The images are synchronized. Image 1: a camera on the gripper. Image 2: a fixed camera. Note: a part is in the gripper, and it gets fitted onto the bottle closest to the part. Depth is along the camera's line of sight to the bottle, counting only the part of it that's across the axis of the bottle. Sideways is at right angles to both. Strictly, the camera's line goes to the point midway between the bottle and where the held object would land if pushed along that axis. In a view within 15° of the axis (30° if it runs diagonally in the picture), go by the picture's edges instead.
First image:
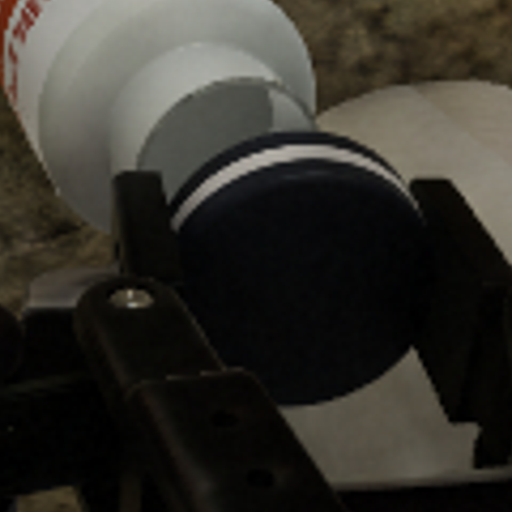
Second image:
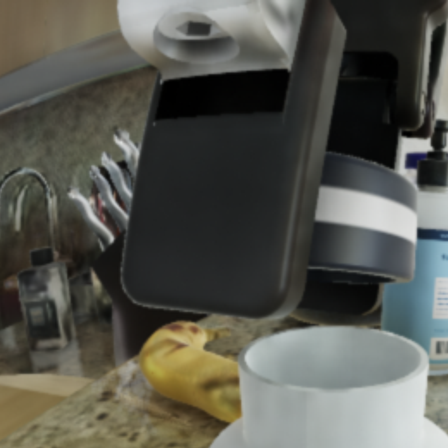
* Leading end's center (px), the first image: (288, 248)
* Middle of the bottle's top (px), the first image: (230, 171)
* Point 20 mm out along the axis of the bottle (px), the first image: (282, 230)
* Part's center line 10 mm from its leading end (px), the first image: (299, 284)
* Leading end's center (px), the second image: (282, 274)
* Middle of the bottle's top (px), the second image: (333, 353)
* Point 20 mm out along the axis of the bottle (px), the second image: (335, 232)
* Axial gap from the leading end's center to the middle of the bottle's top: 13.7 mm
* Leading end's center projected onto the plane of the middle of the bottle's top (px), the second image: (284, 358)
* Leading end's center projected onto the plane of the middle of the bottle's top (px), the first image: (253, 208)

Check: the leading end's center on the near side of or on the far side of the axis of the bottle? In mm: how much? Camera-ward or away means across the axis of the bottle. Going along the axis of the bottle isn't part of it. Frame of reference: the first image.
8.2 mm to the far side

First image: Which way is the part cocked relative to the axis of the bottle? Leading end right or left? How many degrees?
12 degrees right

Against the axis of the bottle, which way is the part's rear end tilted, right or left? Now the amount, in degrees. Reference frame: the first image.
12 degrees left
